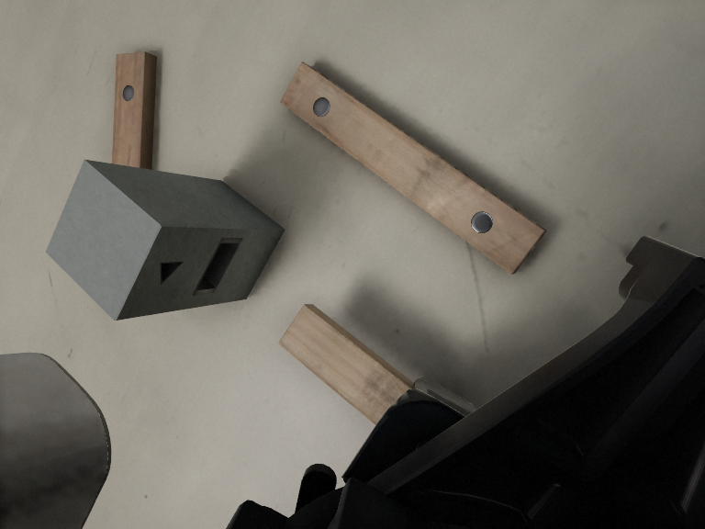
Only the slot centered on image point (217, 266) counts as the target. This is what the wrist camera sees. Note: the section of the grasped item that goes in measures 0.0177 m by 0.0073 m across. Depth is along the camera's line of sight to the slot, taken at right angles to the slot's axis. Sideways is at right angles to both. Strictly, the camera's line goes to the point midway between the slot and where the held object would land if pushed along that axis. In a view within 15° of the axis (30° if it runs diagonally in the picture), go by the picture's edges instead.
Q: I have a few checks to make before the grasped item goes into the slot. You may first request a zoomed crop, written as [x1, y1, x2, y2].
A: [170, 190, 430, 450]
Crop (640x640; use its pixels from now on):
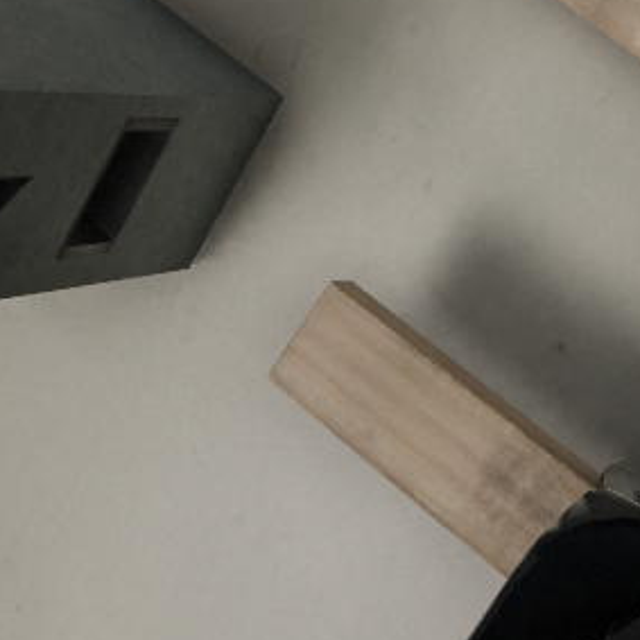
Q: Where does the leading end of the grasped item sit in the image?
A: (307,328)
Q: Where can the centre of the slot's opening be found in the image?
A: (118,188)
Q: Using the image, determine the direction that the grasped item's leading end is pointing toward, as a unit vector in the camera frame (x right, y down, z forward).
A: [-0.77, -0.55, 0.33]
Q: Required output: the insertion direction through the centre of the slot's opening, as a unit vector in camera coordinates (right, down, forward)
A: [-0.75, -0.57, 0.33]
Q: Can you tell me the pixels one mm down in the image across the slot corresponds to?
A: 6.9
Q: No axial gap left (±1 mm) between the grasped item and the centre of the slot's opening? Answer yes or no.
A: no
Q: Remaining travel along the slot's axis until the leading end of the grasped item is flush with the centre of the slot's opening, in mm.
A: 33.1 mm
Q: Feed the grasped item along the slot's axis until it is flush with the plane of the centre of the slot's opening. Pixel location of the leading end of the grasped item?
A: (153,197)
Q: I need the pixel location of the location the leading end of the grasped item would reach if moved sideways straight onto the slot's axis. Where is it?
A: (278,324)
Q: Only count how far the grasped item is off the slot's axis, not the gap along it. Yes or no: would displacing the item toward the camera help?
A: Yes
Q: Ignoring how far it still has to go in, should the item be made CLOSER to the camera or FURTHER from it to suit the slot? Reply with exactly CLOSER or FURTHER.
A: CLOSER
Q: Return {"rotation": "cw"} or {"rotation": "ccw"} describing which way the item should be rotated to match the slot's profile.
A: {"rotation": "ccw"}
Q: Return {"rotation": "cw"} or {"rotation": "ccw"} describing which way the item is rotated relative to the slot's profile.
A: {"rotation": "cw"}
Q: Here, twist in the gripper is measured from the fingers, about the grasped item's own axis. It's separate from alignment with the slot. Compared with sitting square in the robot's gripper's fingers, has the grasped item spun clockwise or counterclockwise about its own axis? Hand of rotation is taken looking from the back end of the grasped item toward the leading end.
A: clockwise
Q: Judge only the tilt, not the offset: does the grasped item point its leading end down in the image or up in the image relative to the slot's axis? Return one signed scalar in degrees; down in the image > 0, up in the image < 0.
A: 1
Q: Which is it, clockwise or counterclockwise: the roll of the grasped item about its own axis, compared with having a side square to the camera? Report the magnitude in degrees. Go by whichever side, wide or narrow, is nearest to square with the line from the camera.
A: 17° counterclockwise
